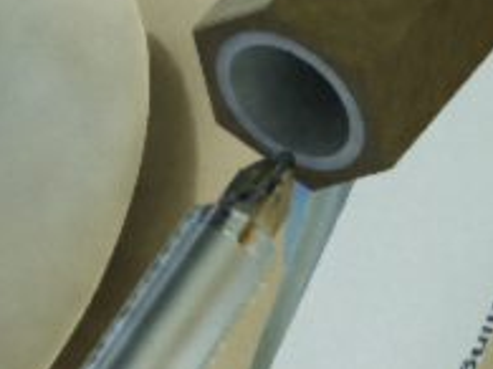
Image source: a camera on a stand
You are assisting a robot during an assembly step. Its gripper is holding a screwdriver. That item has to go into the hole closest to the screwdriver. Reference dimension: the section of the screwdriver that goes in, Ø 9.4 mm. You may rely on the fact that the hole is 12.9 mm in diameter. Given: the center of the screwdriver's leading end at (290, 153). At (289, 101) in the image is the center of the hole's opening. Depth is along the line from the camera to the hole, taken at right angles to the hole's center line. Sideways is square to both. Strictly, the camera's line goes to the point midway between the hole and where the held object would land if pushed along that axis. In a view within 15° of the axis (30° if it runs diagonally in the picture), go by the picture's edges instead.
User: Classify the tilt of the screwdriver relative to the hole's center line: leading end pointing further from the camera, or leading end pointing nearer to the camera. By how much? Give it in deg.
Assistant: 0°
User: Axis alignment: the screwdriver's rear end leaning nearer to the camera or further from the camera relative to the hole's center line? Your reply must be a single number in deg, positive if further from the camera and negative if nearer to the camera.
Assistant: 0
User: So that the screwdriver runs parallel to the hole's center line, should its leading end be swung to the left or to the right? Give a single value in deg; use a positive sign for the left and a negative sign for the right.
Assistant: -6
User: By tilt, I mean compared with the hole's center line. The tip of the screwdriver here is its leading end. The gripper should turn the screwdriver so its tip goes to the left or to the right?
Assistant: So the tip goes to the right.
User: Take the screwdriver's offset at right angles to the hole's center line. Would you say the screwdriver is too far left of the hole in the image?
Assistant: No
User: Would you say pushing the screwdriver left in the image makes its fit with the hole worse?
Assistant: No
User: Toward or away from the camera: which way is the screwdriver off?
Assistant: Toward the camera
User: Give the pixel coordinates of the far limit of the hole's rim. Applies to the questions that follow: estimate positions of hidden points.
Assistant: (262, 132)
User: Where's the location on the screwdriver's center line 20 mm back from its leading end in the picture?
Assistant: (185, 308)
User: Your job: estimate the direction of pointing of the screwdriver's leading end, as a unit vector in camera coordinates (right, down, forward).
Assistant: [0.47, -0.69, 0.55]
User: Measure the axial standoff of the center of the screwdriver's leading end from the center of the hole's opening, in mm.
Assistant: 5.6 mm
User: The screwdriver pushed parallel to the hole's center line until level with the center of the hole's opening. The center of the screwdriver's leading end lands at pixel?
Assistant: (323, 114)
